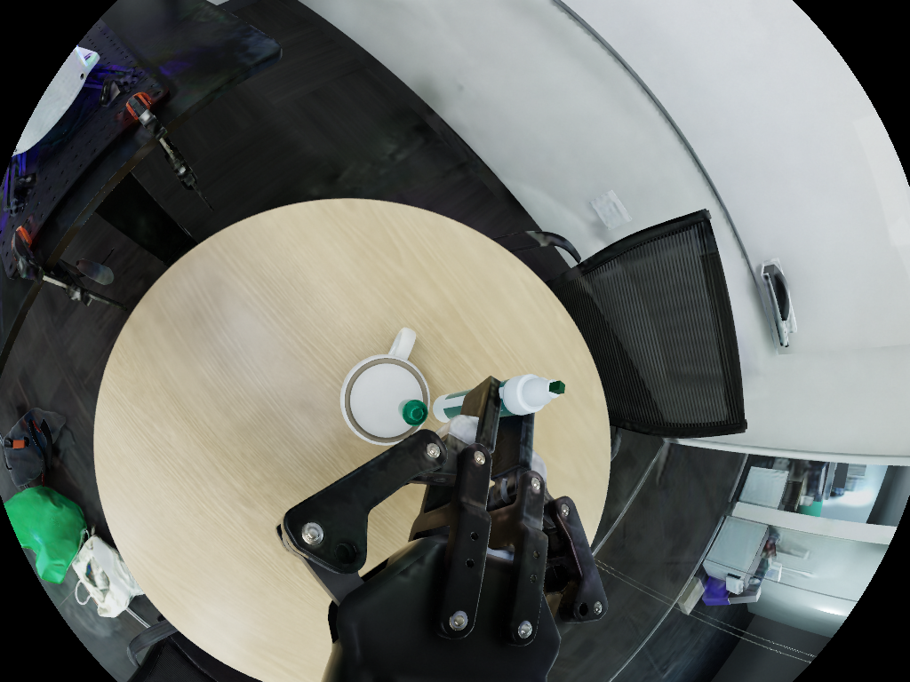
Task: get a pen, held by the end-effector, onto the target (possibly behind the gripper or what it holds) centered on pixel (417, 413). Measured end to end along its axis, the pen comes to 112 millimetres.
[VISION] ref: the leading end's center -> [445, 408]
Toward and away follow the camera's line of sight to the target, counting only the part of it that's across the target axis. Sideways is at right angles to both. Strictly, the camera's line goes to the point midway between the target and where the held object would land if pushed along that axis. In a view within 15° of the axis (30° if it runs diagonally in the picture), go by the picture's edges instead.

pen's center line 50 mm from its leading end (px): [482, 402]
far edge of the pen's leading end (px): [457, 413]
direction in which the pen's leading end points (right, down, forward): [-0.41, 0.25, 0.88]
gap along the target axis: 1.41 cm
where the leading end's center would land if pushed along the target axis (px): [438, 406]
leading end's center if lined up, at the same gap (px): [422, 416]
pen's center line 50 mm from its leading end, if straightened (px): [478, 419]
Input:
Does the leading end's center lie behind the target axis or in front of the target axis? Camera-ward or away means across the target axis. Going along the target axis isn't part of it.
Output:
behind
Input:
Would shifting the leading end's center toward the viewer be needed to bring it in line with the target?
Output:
yes
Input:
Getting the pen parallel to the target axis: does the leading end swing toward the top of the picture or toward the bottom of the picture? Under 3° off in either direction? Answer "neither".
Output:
up
